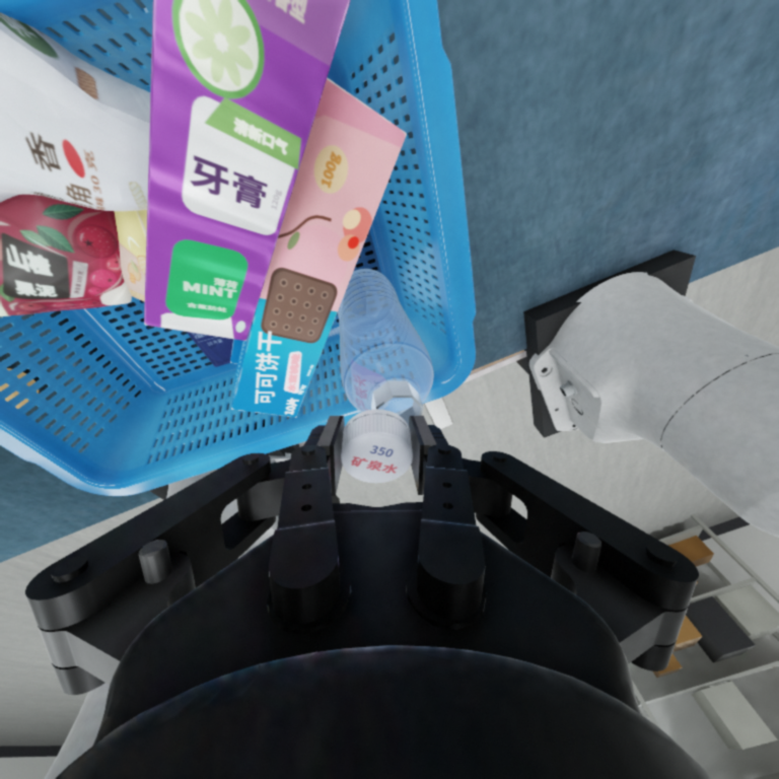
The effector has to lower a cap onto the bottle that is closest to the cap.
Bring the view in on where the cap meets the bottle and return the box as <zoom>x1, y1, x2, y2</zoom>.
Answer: <zoom>280, 320, 450, 490</zoom>
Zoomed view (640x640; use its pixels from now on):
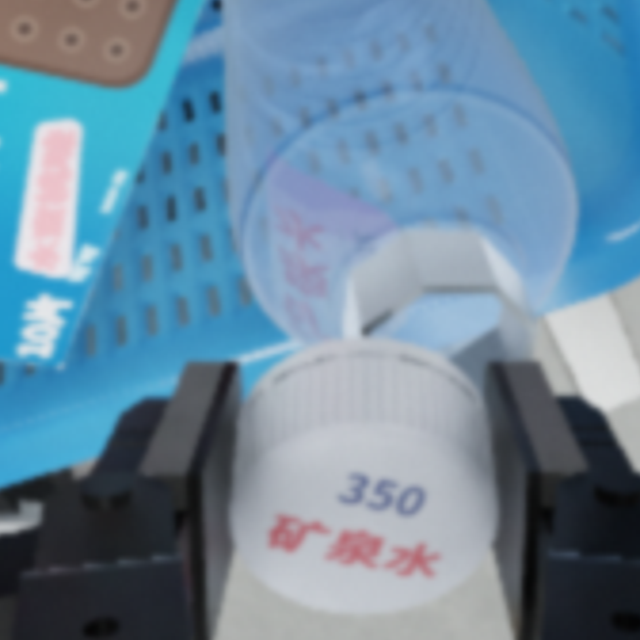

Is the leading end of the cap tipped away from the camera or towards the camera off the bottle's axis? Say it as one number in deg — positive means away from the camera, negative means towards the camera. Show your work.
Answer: Leading end at [363, 433]
10 mm back along its center line: [364, 489]
If it were straight, that would be at [374, 490]
The difference has a component of 3.1 px towards the camera
At about 5.44 px/mm, that's 3.1 / 5.44 = 0.6 mm
Its rear end leans asin(0.6 / 10) = 3° that way, so its leading end points away from the camera
Answer: 3

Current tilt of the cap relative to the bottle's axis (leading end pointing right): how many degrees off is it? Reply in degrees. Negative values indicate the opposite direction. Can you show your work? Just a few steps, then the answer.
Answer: Leading end at [363, 433]
10 mm back along its center line: [364, 489]
If it were straight, that would be at [374, 490]
The difference has a component of 9.3 px left
At about 8.04 px/mm, that's 9.3 / 8.04 = 1.2 mm
Its rear end leans asin(1.2 / 10) = 7° that way, so its leading end points right
Answer: 7

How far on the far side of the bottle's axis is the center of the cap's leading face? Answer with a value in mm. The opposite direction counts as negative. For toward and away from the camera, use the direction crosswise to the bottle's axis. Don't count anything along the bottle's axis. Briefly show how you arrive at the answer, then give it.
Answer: Leading end at [363, 433], bottle at [446, 357]
Gap along the axis ≈ 13.1 mm
Pushed straight on, it lands at [351, 367]
Its miss has a component of 12.7 px towards the camera
Scale that way ≈ 5.23 px/mm
Offset = 12.7 / 5.23 = 2.4 mm
Answer: -2.4

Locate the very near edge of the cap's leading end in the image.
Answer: [337, 337]

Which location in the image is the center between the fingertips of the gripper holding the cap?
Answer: [363, 446]
